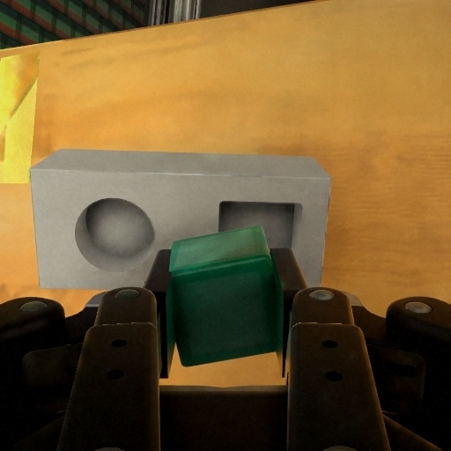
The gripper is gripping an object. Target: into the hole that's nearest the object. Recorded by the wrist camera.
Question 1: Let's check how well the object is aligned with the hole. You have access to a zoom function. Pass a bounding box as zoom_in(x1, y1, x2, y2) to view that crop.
zoom_in(80, 90, 350, 360)
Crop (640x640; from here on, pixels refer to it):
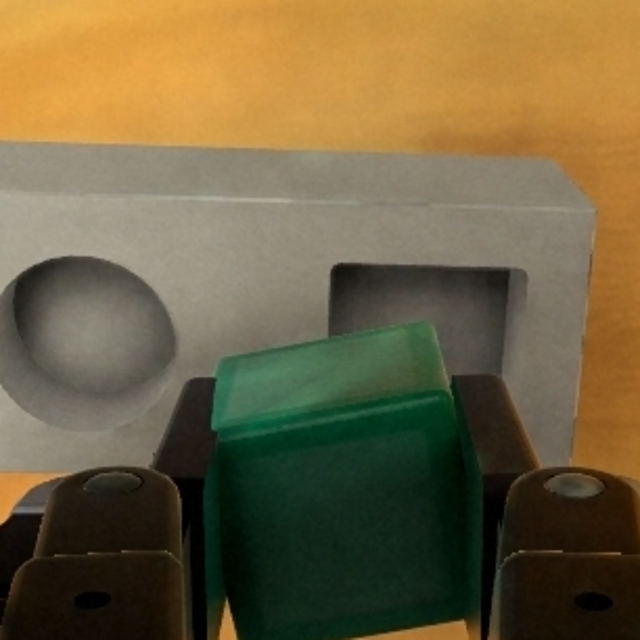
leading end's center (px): [342, 434]

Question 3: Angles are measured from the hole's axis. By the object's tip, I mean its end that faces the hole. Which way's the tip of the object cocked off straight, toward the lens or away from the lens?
Away

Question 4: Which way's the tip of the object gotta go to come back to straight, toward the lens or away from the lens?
Toward
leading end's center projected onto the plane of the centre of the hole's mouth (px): [339, 354]

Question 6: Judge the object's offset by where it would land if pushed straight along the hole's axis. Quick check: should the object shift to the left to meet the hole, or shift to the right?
It should shift to the right.

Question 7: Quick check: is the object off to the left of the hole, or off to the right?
It's off to the left.

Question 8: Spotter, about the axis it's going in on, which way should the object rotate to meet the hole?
Clockwise

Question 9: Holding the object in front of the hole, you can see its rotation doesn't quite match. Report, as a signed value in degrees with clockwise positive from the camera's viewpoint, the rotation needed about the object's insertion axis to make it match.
+13 degrees

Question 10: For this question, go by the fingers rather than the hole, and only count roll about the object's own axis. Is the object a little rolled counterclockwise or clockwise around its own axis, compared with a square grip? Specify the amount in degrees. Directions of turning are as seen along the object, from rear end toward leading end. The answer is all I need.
11° counterclockwise

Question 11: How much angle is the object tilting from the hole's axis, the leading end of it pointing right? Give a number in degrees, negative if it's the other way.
1

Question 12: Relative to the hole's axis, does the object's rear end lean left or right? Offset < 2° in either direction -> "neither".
neither
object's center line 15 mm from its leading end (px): [342, 479]
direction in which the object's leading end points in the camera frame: [0.00, -0.27, 0.96]
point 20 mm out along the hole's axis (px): [436, 404]
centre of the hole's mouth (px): [424, 355]
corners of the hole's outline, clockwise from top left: [330, 262], [529, 268], [514, 442], [324, 438]

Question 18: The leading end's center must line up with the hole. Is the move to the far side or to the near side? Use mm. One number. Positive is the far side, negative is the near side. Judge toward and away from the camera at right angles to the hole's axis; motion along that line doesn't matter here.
2.0

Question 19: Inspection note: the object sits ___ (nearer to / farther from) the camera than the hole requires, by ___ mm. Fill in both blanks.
Nearer to, 2.0 mm
